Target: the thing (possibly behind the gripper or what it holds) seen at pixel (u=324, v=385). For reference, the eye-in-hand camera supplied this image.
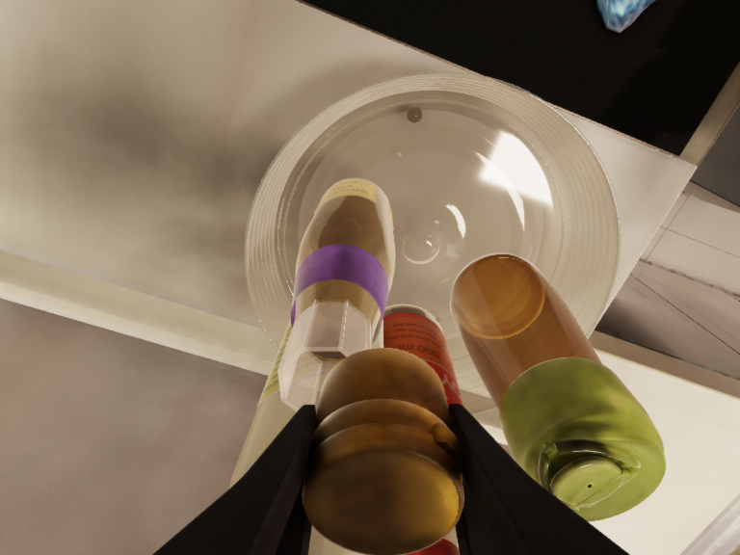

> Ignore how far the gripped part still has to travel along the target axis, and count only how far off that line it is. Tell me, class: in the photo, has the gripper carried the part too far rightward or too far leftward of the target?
It has carried it too far rightward.
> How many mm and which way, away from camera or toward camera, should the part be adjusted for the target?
3.4 mm away from the camera.
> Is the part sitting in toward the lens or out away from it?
in
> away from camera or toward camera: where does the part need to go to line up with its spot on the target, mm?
away from camera, 3.4 mm
